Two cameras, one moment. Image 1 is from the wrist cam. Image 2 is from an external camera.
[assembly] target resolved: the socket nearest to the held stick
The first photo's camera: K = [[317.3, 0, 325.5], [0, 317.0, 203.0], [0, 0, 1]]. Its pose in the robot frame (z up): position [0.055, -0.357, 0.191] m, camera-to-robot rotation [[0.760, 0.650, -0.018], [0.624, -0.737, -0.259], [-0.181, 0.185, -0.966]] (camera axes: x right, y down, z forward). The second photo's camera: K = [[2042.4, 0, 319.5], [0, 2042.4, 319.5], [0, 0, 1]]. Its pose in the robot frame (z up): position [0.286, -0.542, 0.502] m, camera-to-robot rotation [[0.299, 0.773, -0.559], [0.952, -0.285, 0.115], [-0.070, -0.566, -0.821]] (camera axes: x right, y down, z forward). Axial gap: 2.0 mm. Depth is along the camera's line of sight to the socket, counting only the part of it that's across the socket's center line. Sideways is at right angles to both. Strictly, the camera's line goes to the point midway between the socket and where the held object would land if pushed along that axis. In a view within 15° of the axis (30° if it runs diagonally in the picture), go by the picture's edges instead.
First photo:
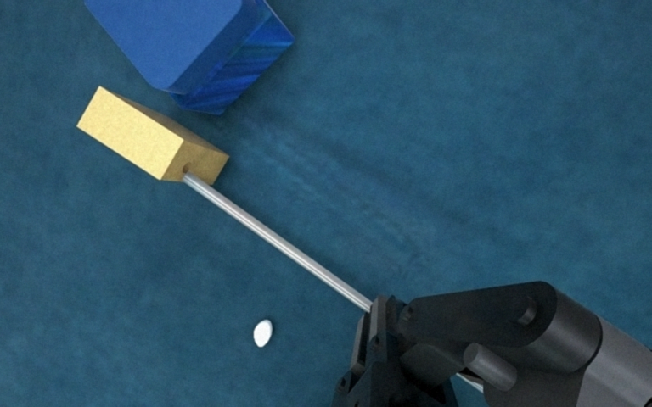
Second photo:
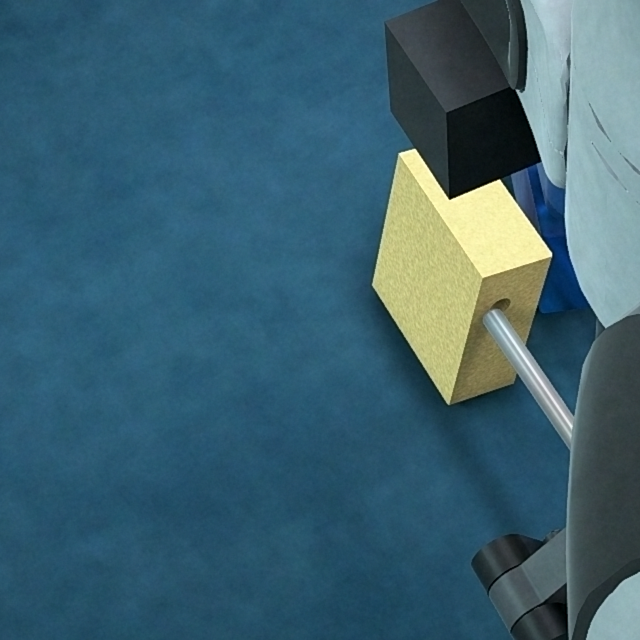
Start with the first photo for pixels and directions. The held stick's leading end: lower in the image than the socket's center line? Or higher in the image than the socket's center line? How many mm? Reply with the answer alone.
4.0 mm lower
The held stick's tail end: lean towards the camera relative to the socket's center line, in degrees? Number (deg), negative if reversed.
3
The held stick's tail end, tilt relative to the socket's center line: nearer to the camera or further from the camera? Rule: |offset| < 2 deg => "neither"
Nearer
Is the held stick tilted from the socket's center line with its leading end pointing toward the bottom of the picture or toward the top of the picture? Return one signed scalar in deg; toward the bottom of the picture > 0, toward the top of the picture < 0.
-3
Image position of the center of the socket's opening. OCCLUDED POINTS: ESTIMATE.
(186, 167)
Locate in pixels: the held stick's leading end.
(185, 176)
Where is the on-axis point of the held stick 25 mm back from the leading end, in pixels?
(223, 203)
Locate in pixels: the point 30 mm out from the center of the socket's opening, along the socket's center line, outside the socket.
(235, 198)
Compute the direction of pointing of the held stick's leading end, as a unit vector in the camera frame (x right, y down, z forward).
[-0.82, -0.56, 0.12]
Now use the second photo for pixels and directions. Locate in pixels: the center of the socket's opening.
(499, 306)
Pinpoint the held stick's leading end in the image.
(491, 315)
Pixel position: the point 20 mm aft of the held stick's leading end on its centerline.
(526, 366)
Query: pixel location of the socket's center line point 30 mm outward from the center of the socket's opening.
(554, 388)
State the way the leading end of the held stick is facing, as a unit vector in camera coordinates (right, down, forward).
[-0.42, -0.69, 0.60]
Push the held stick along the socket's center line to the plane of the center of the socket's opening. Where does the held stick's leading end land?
(487, 309)
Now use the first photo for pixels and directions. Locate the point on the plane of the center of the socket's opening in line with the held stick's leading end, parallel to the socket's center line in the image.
(182, 174)
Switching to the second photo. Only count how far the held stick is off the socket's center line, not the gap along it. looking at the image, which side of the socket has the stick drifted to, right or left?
left
